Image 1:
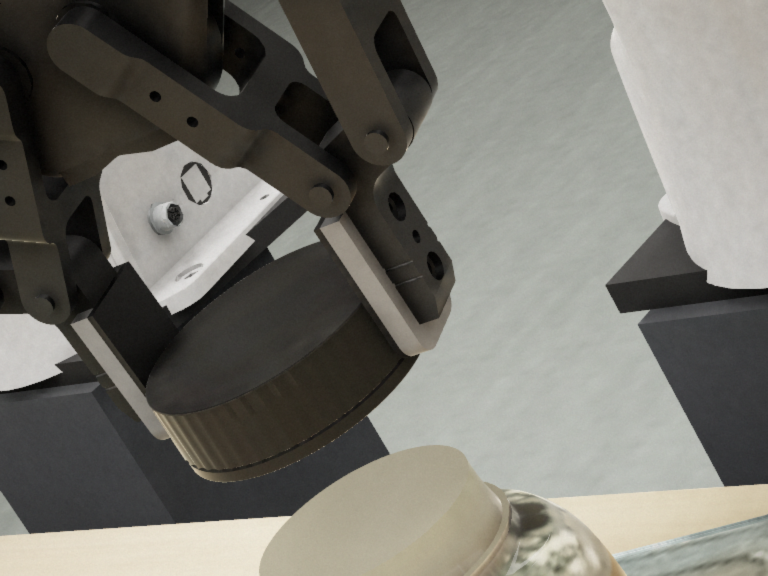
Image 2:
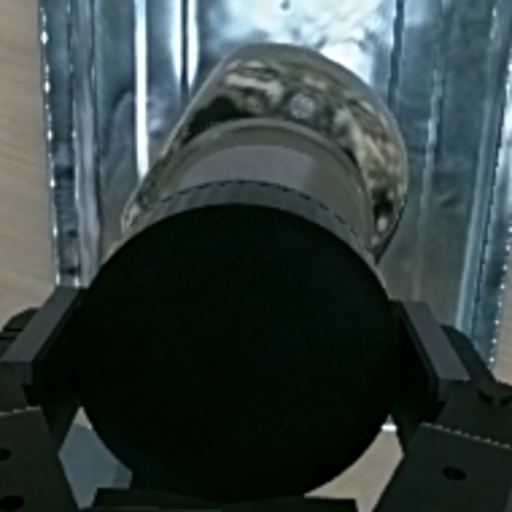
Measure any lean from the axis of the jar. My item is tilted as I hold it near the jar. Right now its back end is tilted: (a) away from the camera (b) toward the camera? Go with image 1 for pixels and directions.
b
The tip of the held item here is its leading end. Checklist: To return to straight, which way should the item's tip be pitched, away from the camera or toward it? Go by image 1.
The tip should be pitched 4° toward the camera.
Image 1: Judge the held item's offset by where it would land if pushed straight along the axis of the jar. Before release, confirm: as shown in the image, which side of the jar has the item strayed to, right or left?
Right
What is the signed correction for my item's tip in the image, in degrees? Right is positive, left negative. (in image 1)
-3°
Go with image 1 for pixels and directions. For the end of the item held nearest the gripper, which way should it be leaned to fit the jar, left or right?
right
